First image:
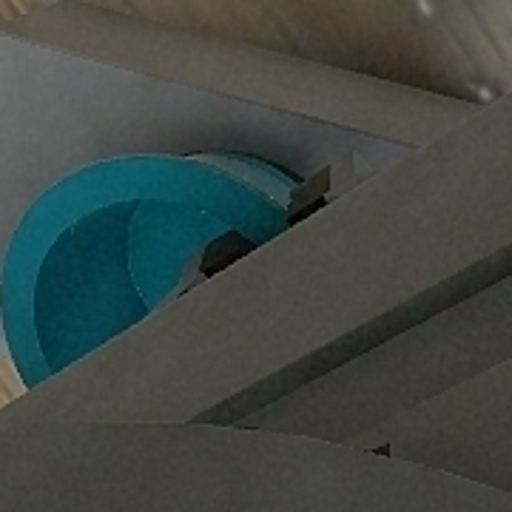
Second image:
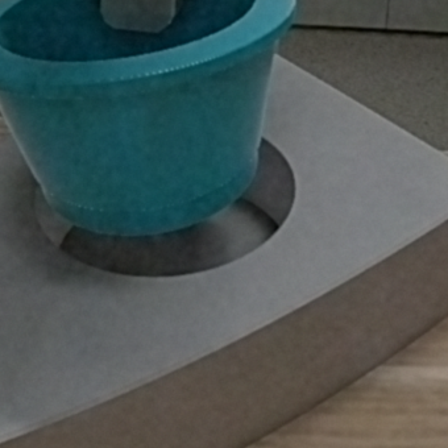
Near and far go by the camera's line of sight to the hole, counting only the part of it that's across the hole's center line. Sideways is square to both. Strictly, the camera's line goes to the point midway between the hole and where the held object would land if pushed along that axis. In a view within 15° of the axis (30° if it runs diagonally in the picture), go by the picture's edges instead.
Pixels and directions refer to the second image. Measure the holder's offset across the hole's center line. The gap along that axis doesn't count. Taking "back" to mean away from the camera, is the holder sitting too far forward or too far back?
too far back

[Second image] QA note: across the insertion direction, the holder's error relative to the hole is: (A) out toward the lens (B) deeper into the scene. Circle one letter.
B

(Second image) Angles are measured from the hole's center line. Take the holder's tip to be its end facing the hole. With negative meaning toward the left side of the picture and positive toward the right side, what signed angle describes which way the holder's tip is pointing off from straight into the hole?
+3°

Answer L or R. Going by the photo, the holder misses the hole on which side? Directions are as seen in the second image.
L
